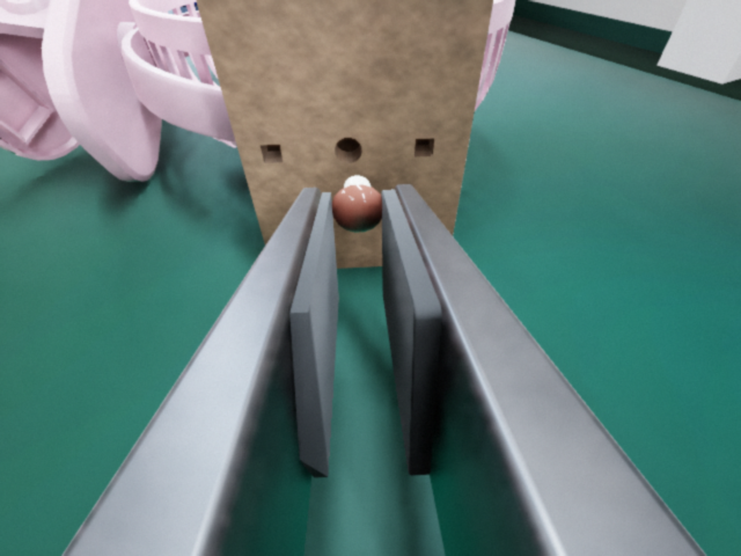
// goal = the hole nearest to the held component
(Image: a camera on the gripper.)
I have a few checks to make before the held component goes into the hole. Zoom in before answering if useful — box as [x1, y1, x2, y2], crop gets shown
[280, 110, 420, 250]
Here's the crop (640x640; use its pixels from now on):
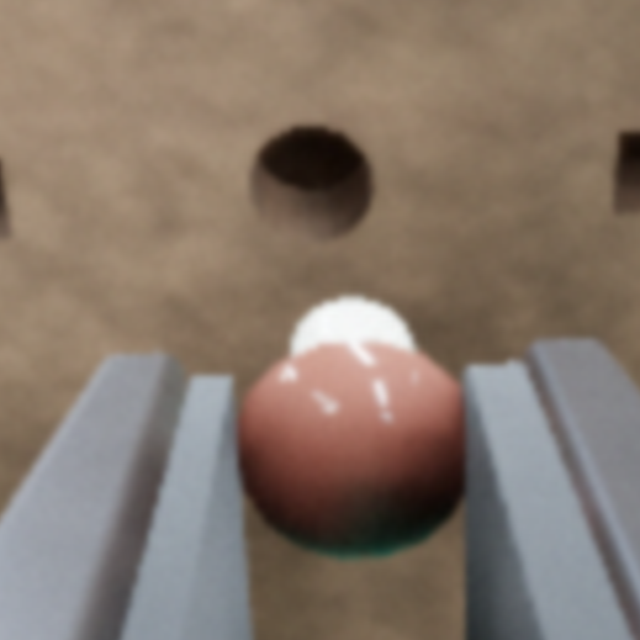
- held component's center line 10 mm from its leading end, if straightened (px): [357, 461]
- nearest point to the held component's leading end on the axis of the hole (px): [314, 355]
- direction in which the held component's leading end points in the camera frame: [-0.05, -0.70, 0.71]
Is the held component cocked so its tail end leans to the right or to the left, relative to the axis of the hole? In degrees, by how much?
0.0 degrees
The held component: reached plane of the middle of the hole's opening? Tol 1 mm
no
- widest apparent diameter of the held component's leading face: 124 px
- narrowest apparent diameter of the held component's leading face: 108 px
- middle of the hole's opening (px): [311, 186]
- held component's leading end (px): [352, 355]
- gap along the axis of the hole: 20 mm
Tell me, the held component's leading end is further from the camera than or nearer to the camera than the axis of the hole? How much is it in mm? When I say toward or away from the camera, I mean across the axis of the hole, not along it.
0 mm
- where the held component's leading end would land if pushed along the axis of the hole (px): [344, 186]
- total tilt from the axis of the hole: 0.6 degrees
